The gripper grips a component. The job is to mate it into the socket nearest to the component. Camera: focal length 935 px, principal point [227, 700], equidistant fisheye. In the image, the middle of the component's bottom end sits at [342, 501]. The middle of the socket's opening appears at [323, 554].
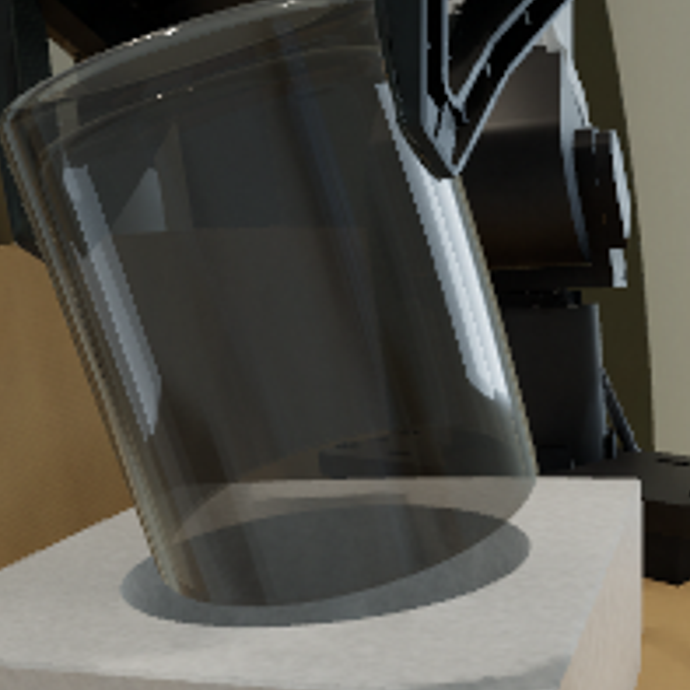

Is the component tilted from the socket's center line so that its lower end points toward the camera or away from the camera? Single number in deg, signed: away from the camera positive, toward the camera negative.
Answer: 10

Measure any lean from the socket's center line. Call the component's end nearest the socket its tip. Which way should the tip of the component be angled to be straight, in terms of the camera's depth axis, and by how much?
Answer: Toward the camera, 10°

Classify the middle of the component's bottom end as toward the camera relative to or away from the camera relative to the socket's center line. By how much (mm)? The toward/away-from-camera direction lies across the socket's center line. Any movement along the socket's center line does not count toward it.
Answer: Can't tell exactly from this view: probably between 7.0 mm toward and 4.0 mm away. I'd look again from closer, or from another side.

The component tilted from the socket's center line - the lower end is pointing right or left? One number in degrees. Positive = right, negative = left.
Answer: 9

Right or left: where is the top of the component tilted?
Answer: left

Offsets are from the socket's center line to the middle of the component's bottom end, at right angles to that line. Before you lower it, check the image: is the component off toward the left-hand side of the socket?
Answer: No

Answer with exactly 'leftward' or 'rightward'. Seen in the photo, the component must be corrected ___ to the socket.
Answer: leftward
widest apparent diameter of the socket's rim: 413 px
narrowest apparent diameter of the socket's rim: 114 px
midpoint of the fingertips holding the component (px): [215, 190]
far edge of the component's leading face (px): [328, 439]
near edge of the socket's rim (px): [328, 623]
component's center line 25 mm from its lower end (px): [303, 374]
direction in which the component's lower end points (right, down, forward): [0.32, 0.79, 0.53]
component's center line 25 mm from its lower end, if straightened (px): [326, 366]
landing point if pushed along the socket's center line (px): [348, 549]
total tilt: 14°
